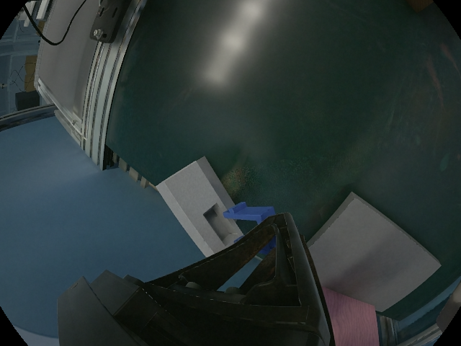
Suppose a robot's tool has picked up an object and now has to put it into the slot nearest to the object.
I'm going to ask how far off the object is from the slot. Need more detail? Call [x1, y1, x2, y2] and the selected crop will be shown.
[170, 180, 270, 280]
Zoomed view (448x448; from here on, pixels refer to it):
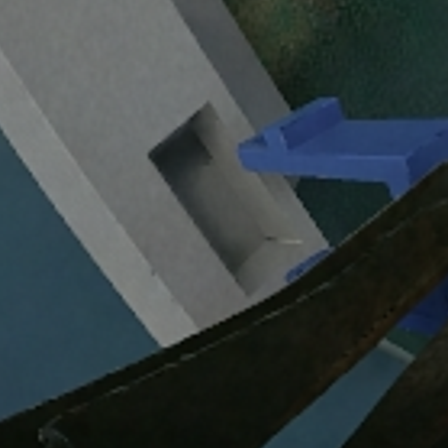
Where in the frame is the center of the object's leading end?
(283, 209)
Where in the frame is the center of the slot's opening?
(228, 201)
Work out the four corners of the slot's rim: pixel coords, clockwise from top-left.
(146, 154), (209, 100), (302, 242), (248, 298)
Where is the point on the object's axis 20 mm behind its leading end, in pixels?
(355, 219)
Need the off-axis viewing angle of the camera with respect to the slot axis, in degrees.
32 degrees
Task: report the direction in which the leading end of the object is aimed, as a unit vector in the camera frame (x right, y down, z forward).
[-0.57, 0.15, 0.81]
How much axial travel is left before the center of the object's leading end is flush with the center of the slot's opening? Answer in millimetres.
1.5 mm
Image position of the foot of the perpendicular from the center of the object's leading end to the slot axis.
(233, 201)
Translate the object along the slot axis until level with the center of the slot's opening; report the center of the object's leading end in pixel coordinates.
(279, 209)
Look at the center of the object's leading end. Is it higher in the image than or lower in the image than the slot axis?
Lower
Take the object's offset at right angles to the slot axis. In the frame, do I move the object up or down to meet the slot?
up
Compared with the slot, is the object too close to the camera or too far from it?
Too far
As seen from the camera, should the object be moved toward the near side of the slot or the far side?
near
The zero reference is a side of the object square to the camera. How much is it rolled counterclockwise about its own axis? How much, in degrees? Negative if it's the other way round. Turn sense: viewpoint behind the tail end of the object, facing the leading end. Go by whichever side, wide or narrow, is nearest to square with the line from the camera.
34
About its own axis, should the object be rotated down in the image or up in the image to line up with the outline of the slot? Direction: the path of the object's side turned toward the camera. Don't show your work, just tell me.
Down
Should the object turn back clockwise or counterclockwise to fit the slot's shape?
counterclockwise
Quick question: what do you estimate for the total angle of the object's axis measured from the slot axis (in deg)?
4 degrees
